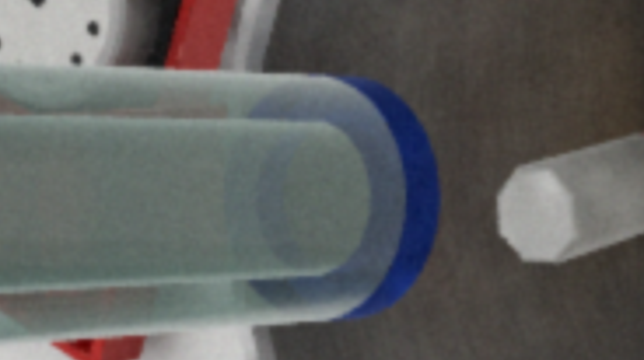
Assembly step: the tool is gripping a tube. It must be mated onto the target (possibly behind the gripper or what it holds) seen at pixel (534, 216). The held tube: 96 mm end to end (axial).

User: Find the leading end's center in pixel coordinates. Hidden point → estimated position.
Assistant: (347, 197)

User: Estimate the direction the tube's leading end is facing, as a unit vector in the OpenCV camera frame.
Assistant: [0.60, 0.04, 0.80]

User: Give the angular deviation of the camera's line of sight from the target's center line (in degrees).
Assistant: 34 degrees

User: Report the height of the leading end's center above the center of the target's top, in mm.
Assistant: 29.2 mm

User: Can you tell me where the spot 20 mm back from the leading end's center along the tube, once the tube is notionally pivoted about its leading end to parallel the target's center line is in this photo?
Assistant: (235, 227)

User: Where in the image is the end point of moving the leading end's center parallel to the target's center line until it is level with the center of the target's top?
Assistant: (488, 159)

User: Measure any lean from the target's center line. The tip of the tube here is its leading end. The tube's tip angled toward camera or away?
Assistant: toward

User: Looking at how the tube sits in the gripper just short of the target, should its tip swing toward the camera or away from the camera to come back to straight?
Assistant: Its tip should swing 2° away from the camera.

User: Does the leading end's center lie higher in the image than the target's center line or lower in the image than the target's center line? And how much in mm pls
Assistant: higher, 8.4 mm

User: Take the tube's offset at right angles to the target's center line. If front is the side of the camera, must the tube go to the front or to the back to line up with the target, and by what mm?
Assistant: To the front, 4.4 mm.

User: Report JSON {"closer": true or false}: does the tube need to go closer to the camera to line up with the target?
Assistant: {"closer": true}

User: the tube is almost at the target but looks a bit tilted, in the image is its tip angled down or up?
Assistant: its tip is angled down.

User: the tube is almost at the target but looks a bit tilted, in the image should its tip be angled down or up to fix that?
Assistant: its tip should be angled up.

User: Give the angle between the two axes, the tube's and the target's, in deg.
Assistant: 10 degrees
